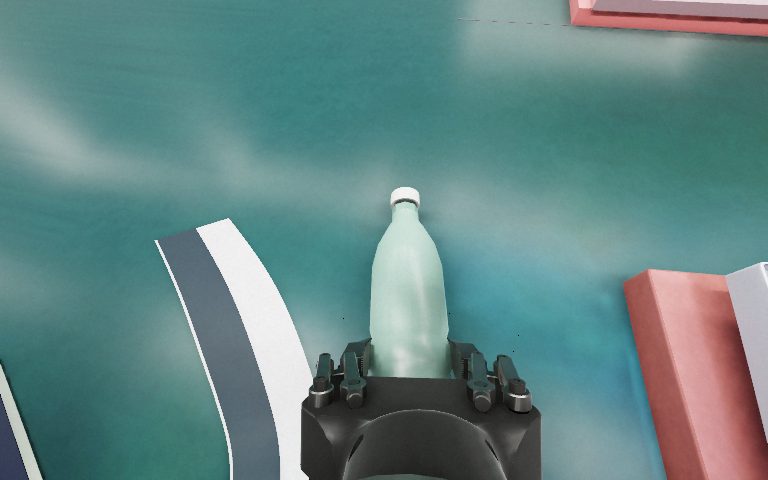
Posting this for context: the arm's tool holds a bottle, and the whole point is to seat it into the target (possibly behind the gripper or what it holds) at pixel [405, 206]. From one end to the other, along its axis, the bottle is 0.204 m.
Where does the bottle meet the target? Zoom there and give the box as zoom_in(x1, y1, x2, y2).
zoom_in(340, 120, 490, 270)
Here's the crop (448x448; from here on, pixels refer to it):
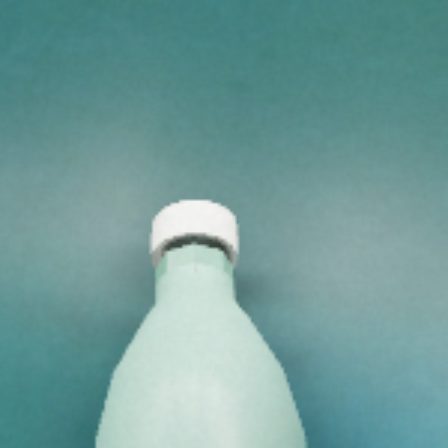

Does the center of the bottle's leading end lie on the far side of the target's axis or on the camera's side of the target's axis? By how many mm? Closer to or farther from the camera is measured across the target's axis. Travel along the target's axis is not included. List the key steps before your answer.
Leading end at (194, 268), target at (194, 259)
Gap along the axis ≈ 14.8 mm
Pushed straight in, it lands at (194, 232)
Its miss has a component of 27.1 px towards the camera
Scale that way ≈ 1.75 px/mm
Offset = 27.1 / 1.75 = 15.5 mm
So: Camera's side, 15.5 mm

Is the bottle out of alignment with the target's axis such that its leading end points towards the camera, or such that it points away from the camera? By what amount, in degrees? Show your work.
Leading end at (194, 268)
50 mm back along its center line: (198, 402)
If it were straight, that would be at (194, 405)
The difference has a component of 2.8 px towards the camera
At about 1.48 px/mm, that's 2.8 / 1.48 = 1.9 mm
Its back end leans asin(1.9 / 50) = 2° that way, so its leading end points away from the camera
So: Away, 2 degrees
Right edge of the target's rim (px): (232, 258)
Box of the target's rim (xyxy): [157, 236, 231, 280]
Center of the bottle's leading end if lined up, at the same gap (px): (194, 294)
